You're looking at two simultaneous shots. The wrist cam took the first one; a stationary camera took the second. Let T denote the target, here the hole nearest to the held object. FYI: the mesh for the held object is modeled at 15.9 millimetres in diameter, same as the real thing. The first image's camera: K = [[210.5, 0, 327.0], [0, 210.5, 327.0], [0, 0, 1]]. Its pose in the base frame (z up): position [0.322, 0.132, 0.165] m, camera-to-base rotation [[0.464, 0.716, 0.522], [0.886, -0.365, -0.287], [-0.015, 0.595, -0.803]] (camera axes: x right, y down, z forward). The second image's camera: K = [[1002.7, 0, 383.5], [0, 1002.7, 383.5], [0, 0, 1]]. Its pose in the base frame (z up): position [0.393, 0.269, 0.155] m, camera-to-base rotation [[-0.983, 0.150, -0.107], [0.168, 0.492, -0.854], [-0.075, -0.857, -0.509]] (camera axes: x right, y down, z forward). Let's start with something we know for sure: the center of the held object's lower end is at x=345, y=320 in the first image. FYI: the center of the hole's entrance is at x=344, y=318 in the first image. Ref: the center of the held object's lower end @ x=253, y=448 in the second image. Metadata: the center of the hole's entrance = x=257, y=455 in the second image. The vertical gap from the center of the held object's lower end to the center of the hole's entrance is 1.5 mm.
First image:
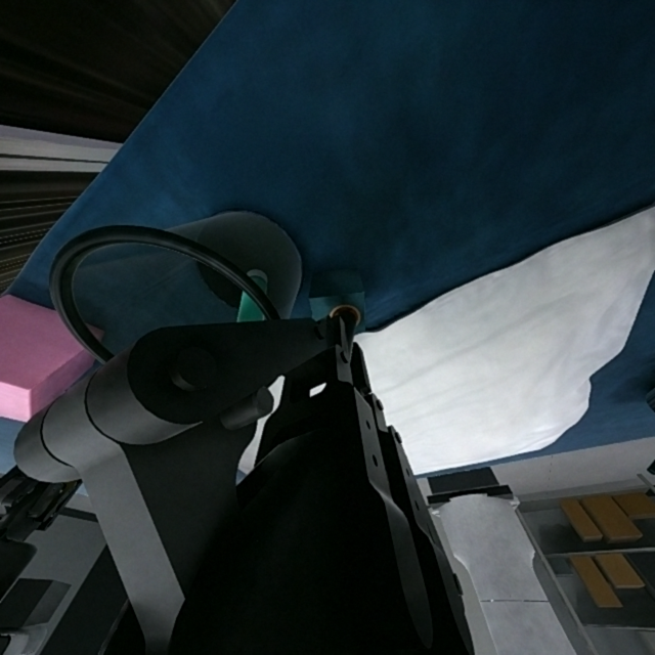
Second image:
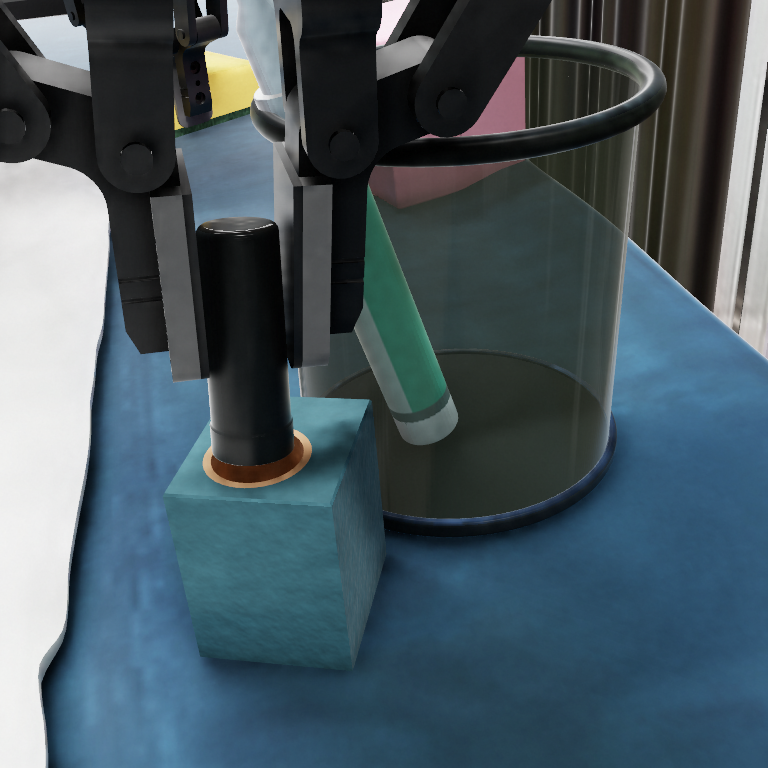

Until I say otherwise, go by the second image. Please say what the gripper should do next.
Tilt the held object's tail end 5 degrees left and 9 degrees toward the camera, pivoting on its leading end. Then guide it straight in.
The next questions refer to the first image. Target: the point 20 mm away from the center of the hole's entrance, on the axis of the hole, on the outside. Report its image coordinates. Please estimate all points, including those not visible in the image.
x=346, y=336
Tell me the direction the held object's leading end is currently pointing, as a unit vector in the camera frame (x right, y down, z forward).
[0.19, -0.58, 0.79]
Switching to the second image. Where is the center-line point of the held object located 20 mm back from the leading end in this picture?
x=246, y=352
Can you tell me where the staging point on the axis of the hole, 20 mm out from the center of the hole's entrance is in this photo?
x=242, y=366
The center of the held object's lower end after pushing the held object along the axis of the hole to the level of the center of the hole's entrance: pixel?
x=254, y=455
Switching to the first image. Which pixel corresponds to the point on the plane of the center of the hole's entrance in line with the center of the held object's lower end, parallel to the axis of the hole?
x=345, y=318
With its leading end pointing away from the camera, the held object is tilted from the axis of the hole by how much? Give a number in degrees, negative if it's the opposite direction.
1
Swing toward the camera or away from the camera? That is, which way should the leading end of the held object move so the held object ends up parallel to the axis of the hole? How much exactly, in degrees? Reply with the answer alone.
1 degree toward
